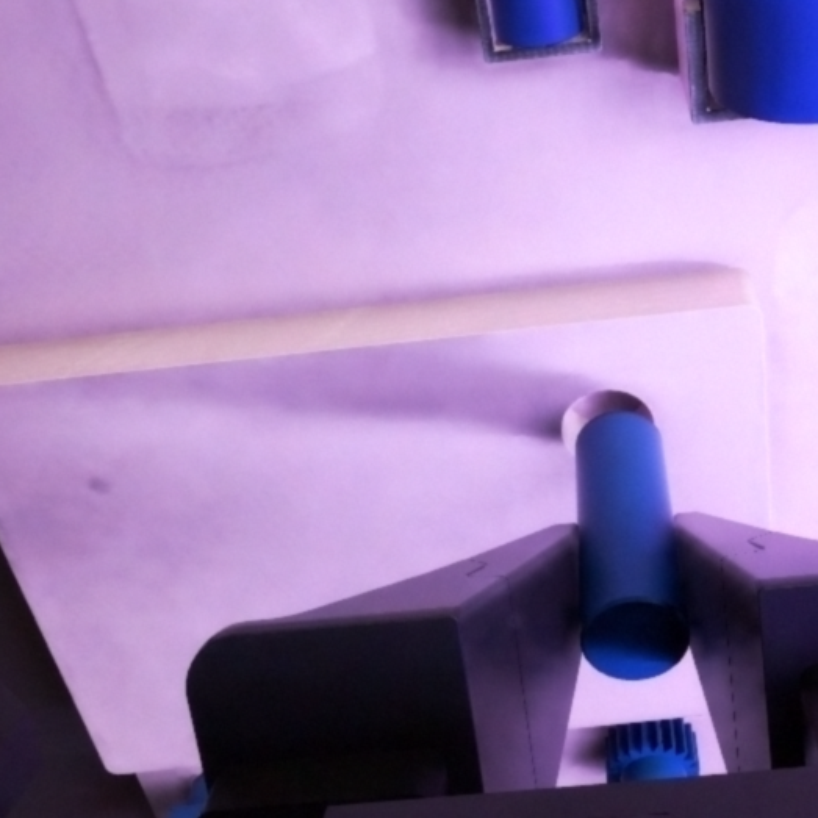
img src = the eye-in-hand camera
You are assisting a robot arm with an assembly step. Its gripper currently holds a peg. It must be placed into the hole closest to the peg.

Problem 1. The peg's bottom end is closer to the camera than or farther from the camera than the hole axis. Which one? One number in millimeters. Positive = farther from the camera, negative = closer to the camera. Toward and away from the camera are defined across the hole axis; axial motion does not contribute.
-2.9
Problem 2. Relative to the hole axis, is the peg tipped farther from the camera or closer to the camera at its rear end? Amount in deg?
closer, 4°
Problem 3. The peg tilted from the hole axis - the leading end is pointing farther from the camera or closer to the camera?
farther
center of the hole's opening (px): (607, 428)
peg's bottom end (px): (619, 446)
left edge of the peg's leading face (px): (575, 449)
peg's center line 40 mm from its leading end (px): (631, 596)
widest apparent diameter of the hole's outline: 91 px
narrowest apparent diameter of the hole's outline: 73 px
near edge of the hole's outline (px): (605, 390)
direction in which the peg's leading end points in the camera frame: [-0.04, -0.45, 0.89]
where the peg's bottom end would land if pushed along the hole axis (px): (616, 415)
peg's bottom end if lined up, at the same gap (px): (609, 459)
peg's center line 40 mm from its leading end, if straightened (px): (632, 610)
